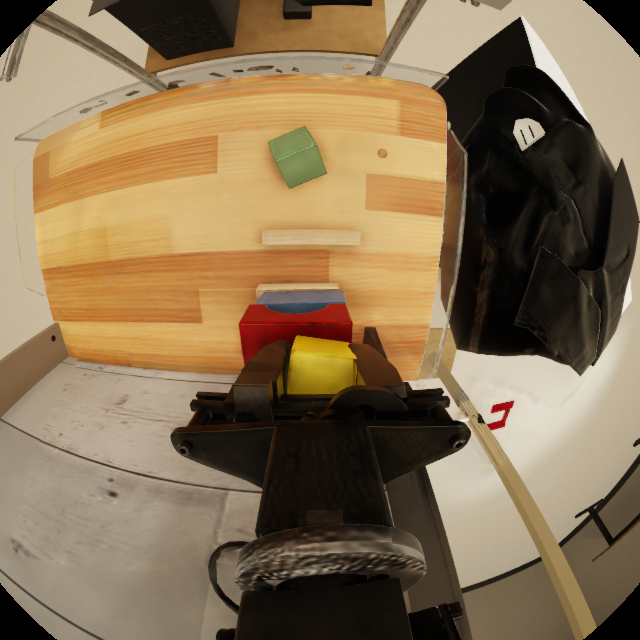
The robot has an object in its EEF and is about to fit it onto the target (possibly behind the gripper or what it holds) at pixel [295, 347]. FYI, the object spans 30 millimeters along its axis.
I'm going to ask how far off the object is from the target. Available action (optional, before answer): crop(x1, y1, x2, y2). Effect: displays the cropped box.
crop(170, 200, 480, 510)
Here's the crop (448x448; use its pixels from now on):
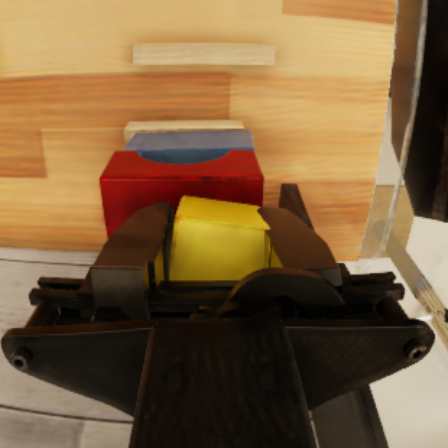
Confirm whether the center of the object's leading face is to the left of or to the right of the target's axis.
Right
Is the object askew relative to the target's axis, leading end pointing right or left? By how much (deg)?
Right, 1°
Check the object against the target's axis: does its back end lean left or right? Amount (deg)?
Left, 1°
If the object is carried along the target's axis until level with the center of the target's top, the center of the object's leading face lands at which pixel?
(215, 229)
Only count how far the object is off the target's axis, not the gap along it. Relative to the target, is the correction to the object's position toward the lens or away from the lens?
Toward the lens
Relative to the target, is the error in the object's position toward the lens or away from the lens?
Away from the lens
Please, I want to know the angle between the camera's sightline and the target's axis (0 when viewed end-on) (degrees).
28°
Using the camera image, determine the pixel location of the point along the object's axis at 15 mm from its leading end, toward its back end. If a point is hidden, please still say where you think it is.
(216, 251)
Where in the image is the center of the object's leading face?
(215, 238)
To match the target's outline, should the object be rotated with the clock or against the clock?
against
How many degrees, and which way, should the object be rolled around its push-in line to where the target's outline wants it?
9° counterclockwise.
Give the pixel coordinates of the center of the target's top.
(181, 213)
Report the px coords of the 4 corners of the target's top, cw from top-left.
(98, 176), (264, 175), (260, 245), (107, 246)
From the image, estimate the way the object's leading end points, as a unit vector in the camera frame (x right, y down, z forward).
[-0.02, -0.13, 0.99]
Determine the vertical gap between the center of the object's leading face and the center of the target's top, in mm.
7.1 mm
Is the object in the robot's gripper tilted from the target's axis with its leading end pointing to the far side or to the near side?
Far side
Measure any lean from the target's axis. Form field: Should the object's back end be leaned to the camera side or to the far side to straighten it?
The back end should be leaned 15° to the far side.
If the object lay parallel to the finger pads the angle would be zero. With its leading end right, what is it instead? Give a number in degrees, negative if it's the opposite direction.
0
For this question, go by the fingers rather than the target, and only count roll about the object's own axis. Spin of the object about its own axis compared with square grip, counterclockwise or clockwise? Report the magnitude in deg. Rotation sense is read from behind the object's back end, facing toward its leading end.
Clockwise, 9°
